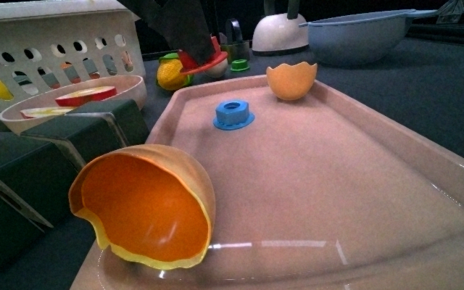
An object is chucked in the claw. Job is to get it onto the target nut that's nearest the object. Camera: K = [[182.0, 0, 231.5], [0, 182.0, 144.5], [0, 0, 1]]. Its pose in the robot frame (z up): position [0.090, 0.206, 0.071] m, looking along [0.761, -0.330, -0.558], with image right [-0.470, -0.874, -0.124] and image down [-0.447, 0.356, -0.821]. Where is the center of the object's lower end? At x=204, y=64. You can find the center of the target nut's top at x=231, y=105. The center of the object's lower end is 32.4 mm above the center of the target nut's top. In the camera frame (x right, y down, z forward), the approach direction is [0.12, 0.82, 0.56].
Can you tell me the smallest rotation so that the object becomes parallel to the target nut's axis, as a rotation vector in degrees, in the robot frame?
[11, -3, 0]

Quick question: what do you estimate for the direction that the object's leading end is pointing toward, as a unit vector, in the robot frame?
[-0.05, -0.19, -0.98]

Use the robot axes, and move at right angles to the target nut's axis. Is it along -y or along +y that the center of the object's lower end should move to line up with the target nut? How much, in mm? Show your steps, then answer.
Move right ≈ 15.1 mm, along [-0.38, -0.93, 0.00]
Move to the far side ≈ 2.1 mm, along [0.93, -0.38, 0.00]
y: 15.1 × -0.93 + 2.1 × -0.38 = -14.8 mm
=> 14.8 mm -y

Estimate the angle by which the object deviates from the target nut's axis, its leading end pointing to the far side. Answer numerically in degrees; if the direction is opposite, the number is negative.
1

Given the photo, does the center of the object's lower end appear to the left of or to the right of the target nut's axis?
Left

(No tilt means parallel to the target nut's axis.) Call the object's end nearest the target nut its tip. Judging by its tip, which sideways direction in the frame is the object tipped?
Right

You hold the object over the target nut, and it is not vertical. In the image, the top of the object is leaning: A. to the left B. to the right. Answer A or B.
A

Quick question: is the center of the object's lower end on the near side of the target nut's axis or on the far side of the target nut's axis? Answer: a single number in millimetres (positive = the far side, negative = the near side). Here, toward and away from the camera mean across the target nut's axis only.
-2.1

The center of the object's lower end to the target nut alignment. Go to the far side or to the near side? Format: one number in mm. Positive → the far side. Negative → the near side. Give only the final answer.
2.1

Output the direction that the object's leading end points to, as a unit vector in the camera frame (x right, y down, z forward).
[0.31, 0.76, 0.57]

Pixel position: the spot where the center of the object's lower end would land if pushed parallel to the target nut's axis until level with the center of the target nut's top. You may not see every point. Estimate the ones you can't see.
x=213, y=109

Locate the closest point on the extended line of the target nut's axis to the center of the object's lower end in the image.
x=226, y=60
